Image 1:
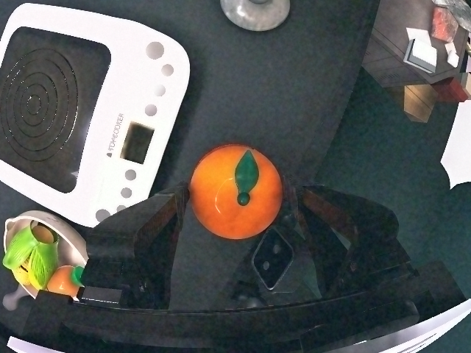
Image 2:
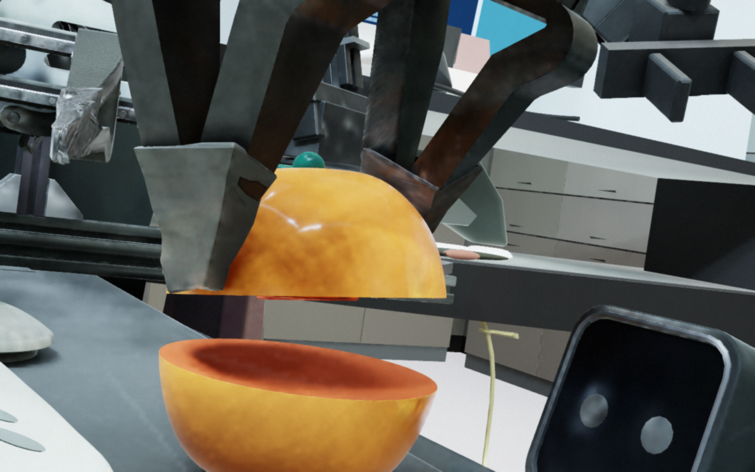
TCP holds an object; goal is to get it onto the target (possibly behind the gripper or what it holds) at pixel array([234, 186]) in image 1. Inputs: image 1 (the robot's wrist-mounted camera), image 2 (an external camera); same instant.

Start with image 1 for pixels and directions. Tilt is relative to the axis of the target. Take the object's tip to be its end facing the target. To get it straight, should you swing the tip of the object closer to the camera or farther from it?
closer

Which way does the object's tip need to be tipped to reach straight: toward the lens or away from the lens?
Toward the lens, by 8.4°.

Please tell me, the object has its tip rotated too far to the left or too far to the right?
Too far to the left.
